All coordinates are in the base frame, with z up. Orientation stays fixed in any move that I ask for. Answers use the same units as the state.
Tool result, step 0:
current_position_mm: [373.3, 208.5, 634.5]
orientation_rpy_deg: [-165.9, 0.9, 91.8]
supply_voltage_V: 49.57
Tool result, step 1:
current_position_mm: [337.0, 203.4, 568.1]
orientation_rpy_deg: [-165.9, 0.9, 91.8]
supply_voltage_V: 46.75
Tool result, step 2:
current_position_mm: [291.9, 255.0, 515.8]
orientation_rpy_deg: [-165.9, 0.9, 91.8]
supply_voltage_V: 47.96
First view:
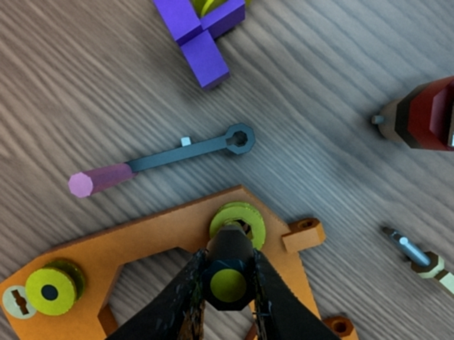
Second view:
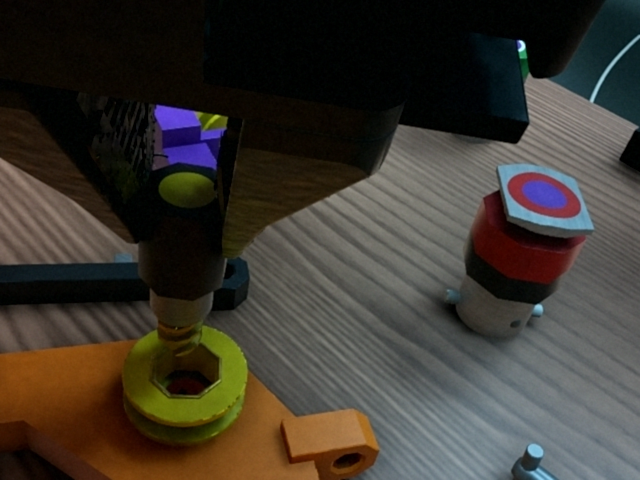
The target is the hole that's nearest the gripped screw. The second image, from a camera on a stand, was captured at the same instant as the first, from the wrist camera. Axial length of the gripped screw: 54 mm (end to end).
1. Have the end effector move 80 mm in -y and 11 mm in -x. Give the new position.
[280.9, 175.0, 515.8]
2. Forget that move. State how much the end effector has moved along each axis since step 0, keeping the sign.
[-81.4, 46.5, -118.7]
